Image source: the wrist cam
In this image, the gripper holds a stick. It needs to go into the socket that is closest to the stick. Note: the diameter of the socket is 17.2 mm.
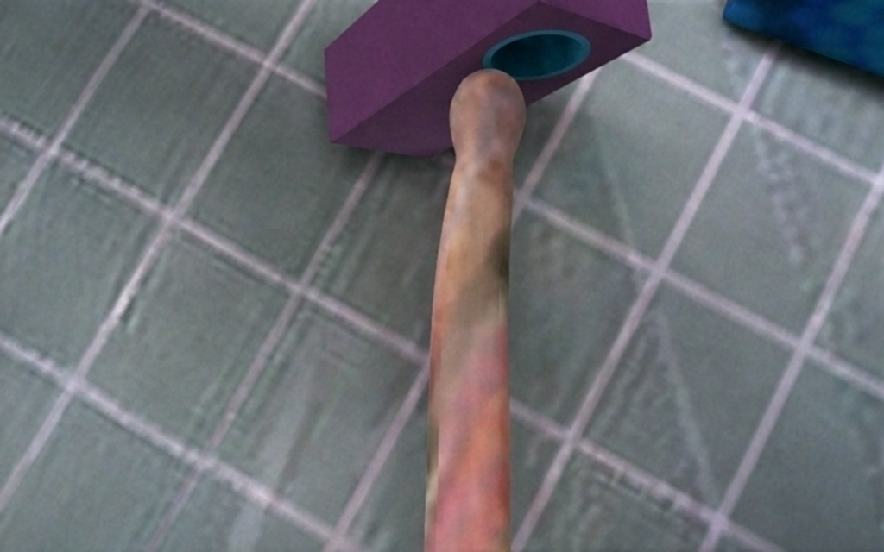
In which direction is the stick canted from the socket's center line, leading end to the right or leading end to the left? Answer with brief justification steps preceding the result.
Leading end at [489, 72]
50 mm back along its center line: [484, 336]
If it were straight, that would be at [516, 335]
The difference has a component of 31.8 px to the left
At about 5.67 px/mm, that's 31.8 / 5.67 = 5.6 mm
Its rear end leans asin(5.6 / 50) = 6° that way, so its leading end points to the right
=> right
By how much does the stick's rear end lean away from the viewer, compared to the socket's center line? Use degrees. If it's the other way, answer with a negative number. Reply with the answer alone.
-2
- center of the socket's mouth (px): [536, 56]
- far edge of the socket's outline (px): [537, 76]
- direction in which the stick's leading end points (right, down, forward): [0.03, -0.98, 0.19]
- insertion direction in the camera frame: [-0.09, -0.98, 0.17]
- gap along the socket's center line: 2.1 mm
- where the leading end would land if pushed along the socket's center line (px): [488, 62]
